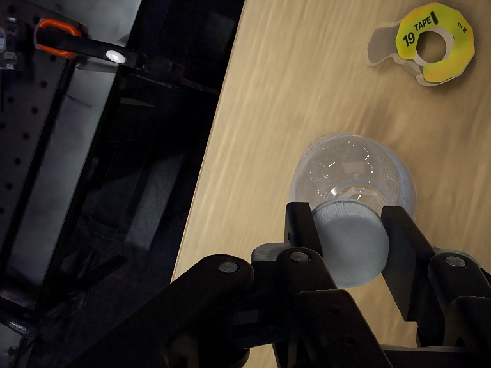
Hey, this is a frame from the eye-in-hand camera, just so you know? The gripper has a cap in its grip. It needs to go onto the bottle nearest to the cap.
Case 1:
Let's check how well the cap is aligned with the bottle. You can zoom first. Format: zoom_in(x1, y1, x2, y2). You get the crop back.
zoom_in(260, 140, 410, 290)
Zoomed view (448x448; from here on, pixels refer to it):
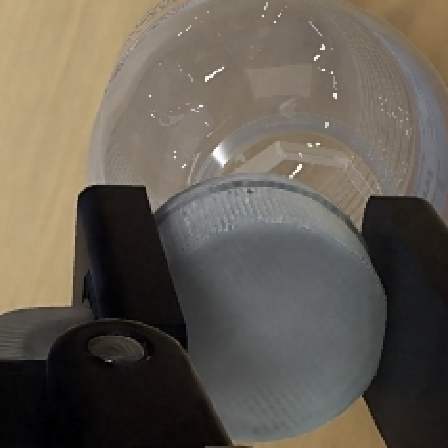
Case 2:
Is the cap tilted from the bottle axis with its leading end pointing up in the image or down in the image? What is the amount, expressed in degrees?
Up, 12°
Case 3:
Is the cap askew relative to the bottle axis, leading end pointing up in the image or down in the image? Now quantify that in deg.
Up, 12°
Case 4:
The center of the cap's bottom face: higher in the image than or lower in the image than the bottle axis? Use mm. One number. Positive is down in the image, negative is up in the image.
-0.1
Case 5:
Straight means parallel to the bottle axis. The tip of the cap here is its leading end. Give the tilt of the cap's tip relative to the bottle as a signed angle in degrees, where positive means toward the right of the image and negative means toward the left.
-6°
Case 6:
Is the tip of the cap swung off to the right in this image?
No.
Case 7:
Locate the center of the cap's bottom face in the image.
(244, 287)
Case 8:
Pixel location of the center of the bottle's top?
(302, 230)
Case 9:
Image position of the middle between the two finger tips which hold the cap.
(244, 266)
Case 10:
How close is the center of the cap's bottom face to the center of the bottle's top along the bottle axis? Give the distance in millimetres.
Unclear when looking along the axis: roughly 20 to 42 mm. A side view would settle it.
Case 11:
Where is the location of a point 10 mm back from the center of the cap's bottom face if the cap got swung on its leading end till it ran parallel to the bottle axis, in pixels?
(249, 308)
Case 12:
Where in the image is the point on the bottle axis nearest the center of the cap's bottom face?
(332, 290)
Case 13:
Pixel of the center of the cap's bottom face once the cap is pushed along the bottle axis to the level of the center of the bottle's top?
(228, 228)
